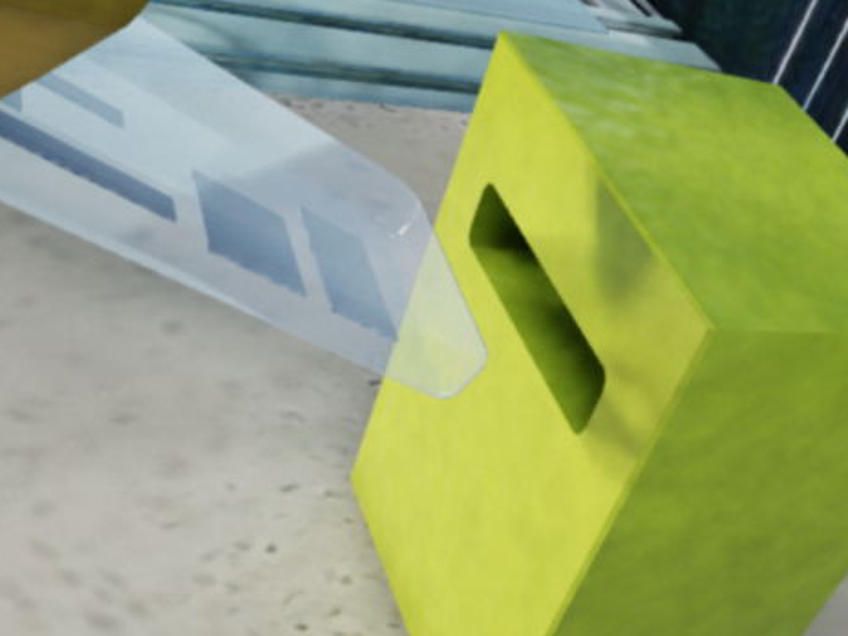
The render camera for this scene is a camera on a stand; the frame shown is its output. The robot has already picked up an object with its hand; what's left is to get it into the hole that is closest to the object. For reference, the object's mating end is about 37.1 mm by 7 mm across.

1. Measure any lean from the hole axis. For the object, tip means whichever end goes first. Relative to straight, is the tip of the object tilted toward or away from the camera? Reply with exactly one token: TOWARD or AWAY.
AWAY
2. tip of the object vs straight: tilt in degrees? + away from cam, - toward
+13°
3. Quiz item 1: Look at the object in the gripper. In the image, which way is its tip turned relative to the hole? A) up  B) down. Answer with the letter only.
B
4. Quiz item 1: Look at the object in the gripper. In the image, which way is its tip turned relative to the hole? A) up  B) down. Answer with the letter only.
B
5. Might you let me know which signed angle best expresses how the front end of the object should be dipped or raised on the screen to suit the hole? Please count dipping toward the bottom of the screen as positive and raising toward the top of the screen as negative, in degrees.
-22°
